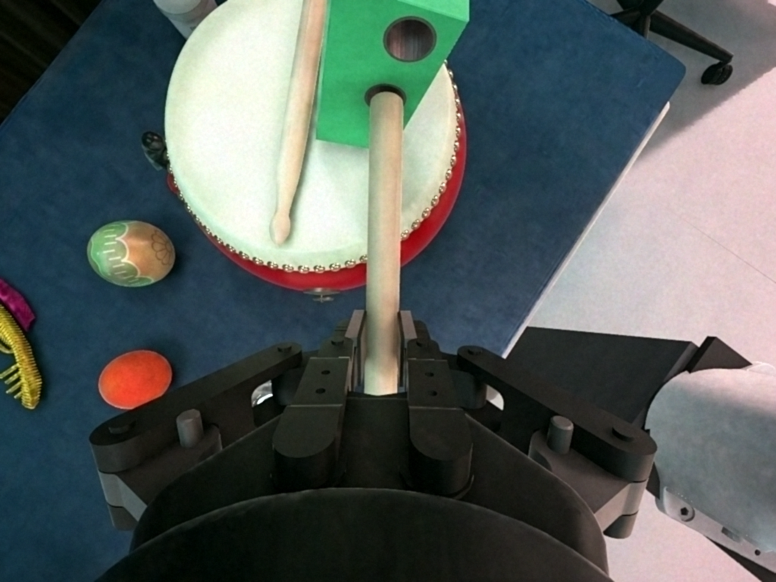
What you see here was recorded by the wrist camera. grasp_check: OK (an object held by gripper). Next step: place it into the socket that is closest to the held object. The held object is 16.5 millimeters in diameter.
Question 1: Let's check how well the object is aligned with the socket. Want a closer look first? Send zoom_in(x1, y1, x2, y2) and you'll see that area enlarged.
zoom_in(280, 0, 500, 220)
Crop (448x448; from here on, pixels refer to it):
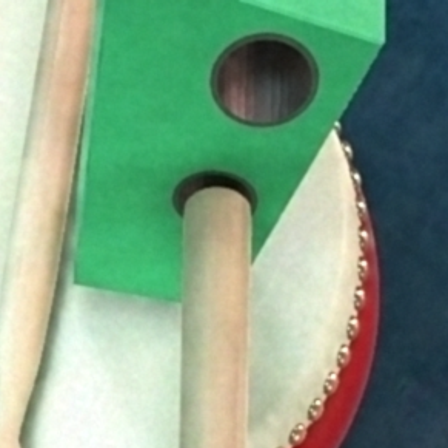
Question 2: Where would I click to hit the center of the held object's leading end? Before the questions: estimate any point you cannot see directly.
[217, 200]
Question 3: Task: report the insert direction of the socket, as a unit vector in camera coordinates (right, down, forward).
[0.02, -1.00, 0.07]
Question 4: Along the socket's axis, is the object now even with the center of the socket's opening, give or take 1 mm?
No
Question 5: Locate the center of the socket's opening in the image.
[215, 201]
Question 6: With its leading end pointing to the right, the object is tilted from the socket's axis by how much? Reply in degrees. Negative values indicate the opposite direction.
0
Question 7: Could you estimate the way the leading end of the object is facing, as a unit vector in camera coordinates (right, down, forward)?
[0.02, -1.00, -0.03]
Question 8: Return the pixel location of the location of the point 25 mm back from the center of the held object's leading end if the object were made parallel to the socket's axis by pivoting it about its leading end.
[215, 299]
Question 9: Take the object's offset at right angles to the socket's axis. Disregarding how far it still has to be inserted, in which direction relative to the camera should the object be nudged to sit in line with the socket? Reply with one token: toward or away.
away
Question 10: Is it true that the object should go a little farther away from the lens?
Yes
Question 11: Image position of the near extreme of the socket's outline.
[215, 174]
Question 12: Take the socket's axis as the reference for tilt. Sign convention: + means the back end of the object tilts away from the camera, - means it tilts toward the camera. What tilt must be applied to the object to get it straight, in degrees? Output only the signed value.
-6
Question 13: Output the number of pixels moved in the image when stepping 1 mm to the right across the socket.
3.9
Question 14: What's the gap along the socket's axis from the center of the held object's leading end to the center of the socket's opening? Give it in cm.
0.52 cm
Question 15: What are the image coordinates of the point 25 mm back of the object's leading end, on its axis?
[215, 304]
